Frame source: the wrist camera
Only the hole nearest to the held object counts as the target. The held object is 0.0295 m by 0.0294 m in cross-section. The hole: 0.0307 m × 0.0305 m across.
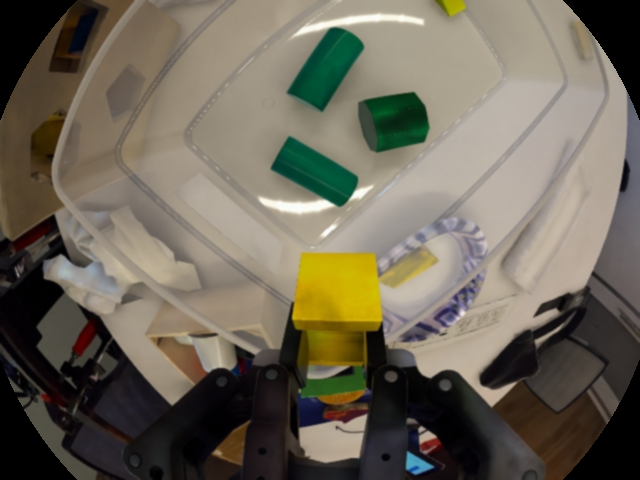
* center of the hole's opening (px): [333, 358]
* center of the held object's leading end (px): [335, 341]
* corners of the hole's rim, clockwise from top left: [313, 344], [348, 339], [353, 373], [317, 378]
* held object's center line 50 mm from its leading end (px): [337, 295]
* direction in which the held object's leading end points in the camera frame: [0.04, 0.71, 0.71]
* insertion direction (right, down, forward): [0.04, 0.55, 0.83]
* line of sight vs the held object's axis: 20°
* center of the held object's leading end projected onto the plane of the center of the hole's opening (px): [334, 354]
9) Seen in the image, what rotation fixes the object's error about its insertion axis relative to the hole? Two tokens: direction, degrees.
anticlockwise 9
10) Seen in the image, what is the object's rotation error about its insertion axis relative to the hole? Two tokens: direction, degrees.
clockwise 9
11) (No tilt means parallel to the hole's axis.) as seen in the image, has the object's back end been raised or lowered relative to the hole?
it's been raised.
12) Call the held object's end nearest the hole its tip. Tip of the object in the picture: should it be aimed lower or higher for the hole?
higher
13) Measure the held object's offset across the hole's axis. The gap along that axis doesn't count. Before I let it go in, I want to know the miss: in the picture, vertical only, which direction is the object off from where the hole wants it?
Up
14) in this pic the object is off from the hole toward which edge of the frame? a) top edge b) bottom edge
a
